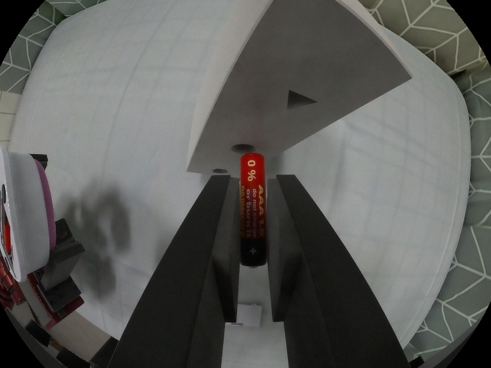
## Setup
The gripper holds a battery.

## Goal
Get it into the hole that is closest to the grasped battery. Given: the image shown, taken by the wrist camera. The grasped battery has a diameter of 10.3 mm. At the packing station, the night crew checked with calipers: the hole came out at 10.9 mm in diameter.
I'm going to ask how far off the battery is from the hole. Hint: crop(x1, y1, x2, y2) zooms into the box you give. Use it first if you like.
crop(170, 120, 300, 250)
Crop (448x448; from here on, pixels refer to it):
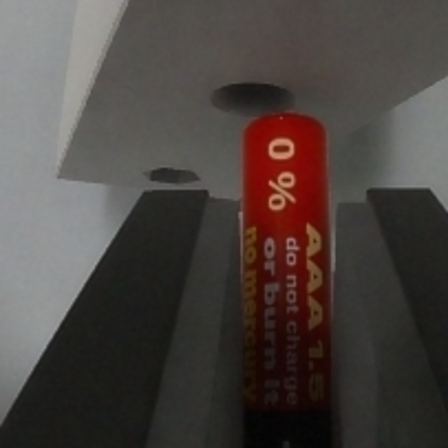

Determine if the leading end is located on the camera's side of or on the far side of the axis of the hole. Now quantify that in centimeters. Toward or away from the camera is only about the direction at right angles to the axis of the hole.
0.01 cm to the camera's side

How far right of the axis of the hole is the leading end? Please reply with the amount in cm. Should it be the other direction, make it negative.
0.40

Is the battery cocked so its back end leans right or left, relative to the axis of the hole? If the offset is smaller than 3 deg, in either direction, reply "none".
none

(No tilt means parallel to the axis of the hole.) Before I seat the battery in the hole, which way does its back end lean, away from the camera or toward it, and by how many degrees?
Toward the camera, by 4.3 degrees.

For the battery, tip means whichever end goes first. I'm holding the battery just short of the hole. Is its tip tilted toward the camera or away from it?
Away from the camera.

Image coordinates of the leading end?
[284, 126]

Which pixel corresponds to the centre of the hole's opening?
[253, 100]

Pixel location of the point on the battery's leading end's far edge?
[283, 143]

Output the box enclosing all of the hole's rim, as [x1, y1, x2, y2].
[209, 82, 297, 116]

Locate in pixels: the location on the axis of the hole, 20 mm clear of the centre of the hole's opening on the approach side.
[248, 262]

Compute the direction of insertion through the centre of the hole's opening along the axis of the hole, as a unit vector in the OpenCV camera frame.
[0.02, -0.98, 0.21]

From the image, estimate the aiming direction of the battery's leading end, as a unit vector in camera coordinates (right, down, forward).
[0.00, -0.96, 0.28]

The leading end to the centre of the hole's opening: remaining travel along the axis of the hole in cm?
0.33 cm

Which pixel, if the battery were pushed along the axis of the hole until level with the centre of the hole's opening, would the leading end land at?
[285, 101]
